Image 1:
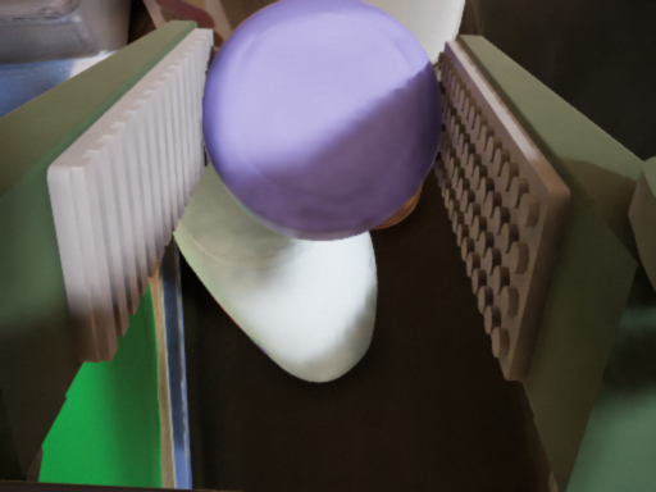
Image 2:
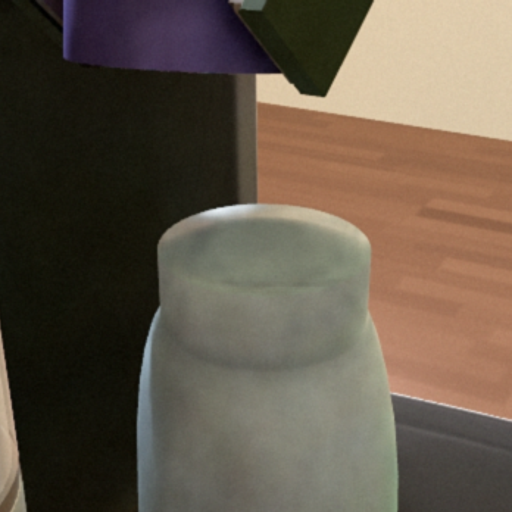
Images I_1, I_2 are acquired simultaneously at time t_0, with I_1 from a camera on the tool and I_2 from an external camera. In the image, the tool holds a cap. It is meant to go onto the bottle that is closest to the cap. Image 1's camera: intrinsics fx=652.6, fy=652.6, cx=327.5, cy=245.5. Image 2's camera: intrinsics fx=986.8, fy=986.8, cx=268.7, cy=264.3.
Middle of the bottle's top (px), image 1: (246, 176)
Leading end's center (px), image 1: (321, 132)
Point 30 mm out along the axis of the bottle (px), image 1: (221, 113)
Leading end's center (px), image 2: (185, 64)
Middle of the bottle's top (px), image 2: (264, 245)
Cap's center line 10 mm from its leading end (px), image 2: (187, 5)
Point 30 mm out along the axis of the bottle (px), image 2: (265, 79)
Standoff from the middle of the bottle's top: 28.9 mm
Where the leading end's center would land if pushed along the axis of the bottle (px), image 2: (190, 214)
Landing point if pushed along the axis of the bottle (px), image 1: (327, 189)
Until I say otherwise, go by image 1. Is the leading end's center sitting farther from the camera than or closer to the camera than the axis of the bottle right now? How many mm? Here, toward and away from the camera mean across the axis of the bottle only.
Closer, 8.5 mm
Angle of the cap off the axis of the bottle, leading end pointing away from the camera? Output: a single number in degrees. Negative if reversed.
12.3
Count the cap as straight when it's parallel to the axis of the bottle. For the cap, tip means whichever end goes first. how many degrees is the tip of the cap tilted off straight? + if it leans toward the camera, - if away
-12.3°
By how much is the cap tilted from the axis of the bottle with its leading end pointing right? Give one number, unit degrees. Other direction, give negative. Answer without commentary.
-1.0
